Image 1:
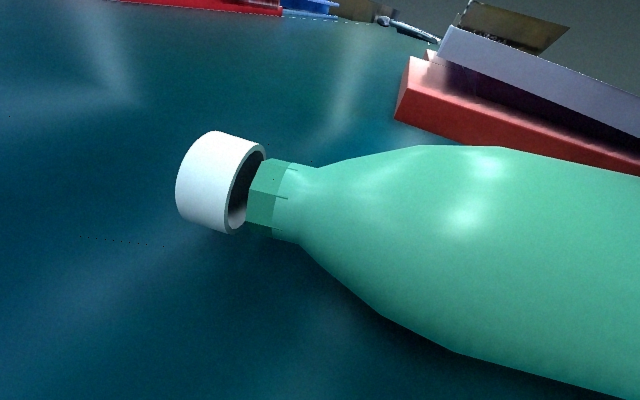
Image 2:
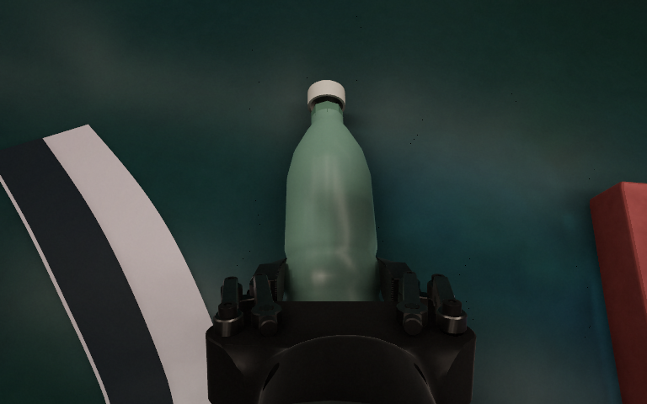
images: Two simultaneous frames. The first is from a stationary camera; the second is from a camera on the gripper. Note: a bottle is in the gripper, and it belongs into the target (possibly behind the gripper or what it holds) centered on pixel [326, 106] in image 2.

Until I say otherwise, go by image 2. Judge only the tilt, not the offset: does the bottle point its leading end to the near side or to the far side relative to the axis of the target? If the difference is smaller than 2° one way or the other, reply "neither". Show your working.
Leading end at (326, 112)
50 mm back along its center line: (328, 164)
If it were straight, that would be at (327, 167)
The difference has a component of 2.6 px to the near side
At about 0.65 px/mm, that's 2.6 / 0.65 = 4.0 mm
Its tail end leans asin(4.0 / 50) = 5° that way, so its leading end points to the far side
=> Far side

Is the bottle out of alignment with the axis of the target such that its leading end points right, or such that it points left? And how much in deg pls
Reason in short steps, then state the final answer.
Leading end at (326, 112)
50 mm back along its center line: (328, 164)
If it were straight, that would be at (327, 167)
The difference has a component of 0.8 px right
At about 1.35 px/mm, that's 0.8 / 1.35 = 0.6 mm
Its tail end leans asin(0.6 / 50) = 1° that way, so its leading end points left
=> Left, 1°

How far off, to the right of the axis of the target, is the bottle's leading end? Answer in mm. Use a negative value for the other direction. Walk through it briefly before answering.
Leading end at (326, 112), target at (326, 106)
Gap along the axis ≈ 4.7 mm
Pushed straight in, it lands at (326, 107)
Its miss has a component of 0.3 px right
Scale that way ≈ 1.24 px/mm
Offset = 0.3 / 1.24 = 0.2 mm
=> 0.2
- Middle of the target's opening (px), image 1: (248, 189)
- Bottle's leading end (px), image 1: (261, 194)
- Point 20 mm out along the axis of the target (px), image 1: (306, 208)
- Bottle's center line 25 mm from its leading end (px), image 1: (336, 213)
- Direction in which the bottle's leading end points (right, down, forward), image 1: [-0.97, -0.24, 0.06]
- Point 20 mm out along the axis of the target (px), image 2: (326, 127)
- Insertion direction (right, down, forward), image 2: [-0.01, -0.92, 0.39]
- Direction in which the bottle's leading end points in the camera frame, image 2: [-0.02, -0.89, 0.46]
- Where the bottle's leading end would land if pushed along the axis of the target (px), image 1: (248, 190)
